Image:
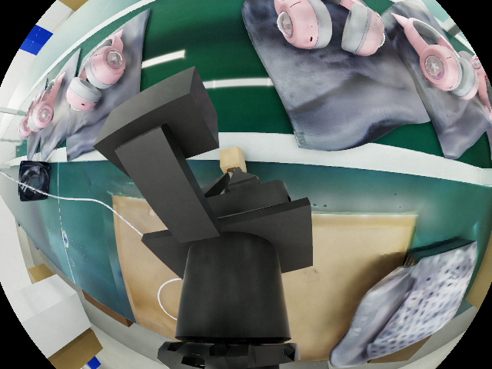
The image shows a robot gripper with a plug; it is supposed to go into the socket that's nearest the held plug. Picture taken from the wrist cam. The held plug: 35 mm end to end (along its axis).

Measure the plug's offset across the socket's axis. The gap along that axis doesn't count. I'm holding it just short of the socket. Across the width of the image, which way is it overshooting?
To the right.
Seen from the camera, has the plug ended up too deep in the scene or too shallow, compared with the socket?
Too shallow
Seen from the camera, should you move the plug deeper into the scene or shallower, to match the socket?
Deeper
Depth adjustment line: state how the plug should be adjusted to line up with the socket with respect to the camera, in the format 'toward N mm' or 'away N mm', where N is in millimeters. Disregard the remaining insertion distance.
away 3.5 mm
